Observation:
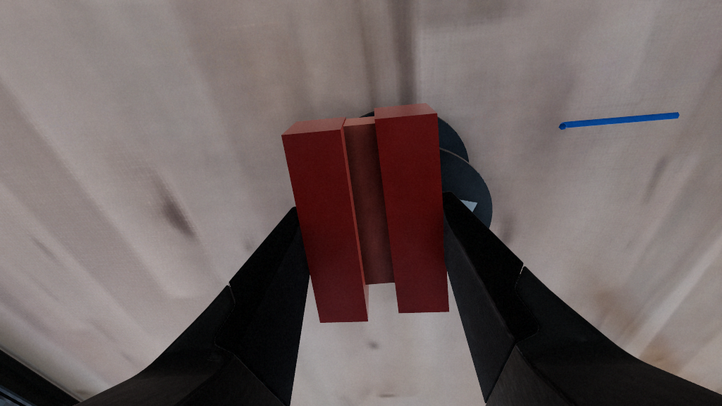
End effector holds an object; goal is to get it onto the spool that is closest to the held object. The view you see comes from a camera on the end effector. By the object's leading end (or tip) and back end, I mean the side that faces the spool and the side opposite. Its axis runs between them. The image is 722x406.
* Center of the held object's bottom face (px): [369, 209]
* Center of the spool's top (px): [401, 225]
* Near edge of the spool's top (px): [398, 144]
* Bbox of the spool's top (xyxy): [312, 146, 492, 282]
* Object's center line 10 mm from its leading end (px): [369, 223]
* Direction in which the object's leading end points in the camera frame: [0.03, -0.43, 0.90]
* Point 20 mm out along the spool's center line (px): [406, 262]
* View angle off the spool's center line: 41°
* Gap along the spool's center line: 10.0 mm
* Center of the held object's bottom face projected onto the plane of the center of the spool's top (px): [369, 193]

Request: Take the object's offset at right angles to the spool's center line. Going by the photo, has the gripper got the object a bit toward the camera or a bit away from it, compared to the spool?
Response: A bit toward the camera, 17.1 mm.

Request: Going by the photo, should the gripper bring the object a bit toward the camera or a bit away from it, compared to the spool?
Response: A bit away from the camera, 17.1 mm.

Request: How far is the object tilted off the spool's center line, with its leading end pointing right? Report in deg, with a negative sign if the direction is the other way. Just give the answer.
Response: 0

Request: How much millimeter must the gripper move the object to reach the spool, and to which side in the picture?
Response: 11.4 mm to the right

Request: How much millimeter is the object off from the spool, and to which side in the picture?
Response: 11.4 mm to the left

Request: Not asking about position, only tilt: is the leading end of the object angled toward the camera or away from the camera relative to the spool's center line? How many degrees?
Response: 11° away

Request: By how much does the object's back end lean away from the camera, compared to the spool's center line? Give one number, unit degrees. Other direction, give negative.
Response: -11
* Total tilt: 11°
